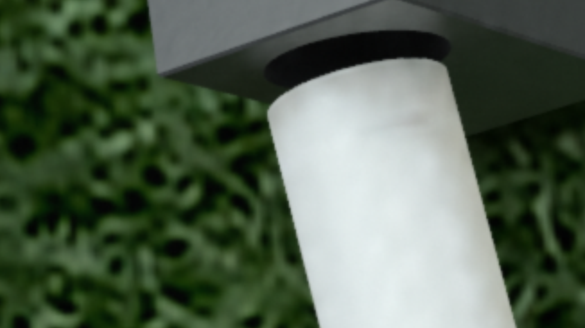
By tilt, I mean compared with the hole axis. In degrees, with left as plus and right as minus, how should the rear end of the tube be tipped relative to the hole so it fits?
+5.7°
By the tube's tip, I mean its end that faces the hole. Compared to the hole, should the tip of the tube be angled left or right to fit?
Right.
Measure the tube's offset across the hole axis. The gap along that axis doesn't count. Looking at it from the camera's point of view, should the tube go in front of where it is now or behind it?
front
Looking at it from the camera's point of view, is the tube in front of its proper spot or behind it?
behind
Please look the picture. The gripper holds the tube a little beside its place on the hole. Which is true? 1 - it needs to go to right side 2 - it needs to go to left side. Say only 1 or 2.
1
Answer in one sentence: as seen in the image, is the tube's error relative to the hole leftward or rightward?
Its error is leftward.
